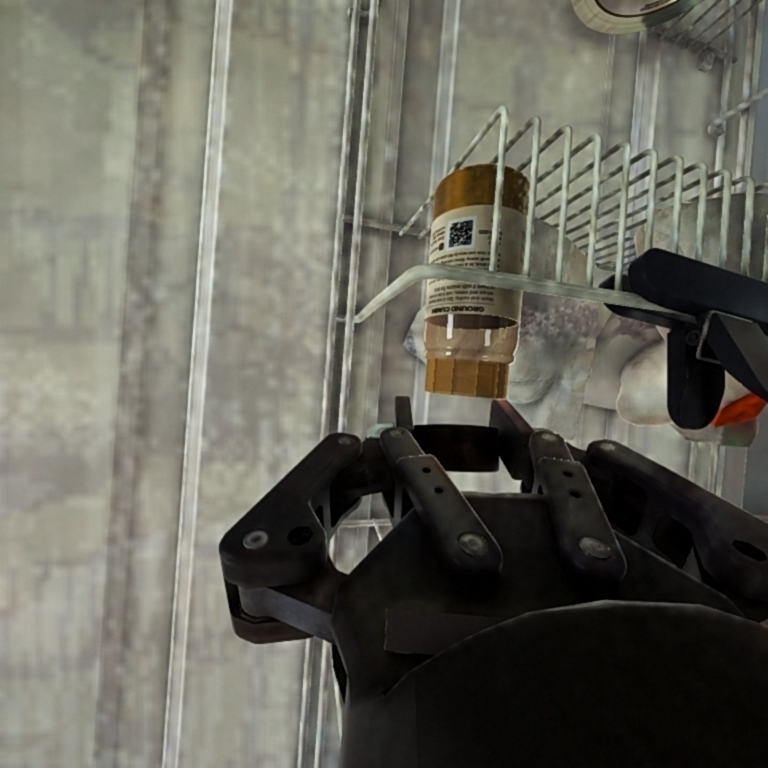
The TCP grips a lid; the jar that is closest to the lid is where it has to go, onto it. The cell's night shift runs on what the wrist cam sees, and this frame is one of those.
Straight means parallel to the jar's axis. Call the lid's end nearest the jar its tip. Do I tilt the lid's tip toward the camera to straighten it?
Yes.
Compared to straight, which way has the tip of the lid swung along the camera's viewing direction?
Away from the camera
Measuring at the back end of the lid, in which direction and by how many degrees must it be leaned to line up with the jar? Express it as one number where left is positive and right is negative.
+5.1°
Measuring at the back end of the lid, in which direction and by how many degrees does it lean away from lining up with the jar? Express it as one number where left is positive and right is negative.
-5.1°
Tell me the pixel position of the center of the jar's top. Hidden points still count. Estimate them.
(464, 394)
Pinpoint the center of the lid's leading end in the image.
(450, 428)
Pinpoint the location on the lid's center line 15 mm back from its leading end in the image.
(450, 460)
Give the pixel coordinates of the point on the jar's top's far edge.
(464, 393)
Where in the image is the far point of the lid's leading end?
(451, 432)
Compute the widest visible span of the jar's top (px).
81 px
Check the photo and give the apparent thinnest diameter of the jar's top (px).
3 px
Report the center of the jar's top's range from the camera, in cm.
16.8 cm
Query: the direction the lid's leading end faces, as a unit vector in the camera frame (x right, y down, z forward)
[0.04, -0.98, 0.21]
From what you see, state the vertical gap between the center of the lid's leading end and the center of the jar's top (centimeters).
1.7 cm
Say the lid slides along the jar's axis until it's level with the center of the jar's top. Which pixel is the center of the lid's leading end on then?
(453, 393)
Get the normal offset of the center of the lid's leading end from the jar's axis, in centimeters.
0.5 cm
